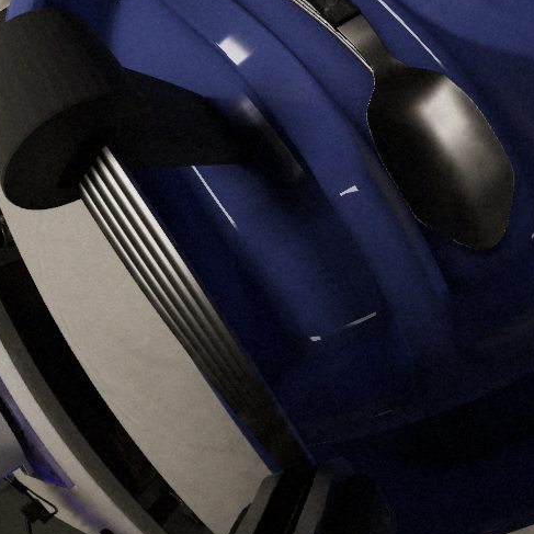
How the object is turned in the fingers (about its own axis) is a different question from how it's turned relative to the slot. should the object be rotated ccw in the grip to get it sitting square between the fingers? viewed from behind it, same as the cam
no

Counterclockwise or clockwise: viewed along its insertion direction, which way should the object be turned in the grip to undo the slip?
It should be turned clockwise in the grip.

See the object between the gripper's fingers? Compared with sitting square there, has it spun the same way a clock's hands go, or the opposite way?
It has spun the opposite way to a clock's hands, by 7°.

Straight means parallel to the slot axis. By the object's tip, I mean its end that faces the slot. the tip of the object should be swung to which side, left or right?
right

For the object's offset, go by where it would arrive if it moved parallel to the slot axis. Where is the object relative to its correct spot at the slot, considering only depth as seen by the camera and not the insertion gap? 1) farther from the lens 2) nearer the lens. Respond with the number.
1
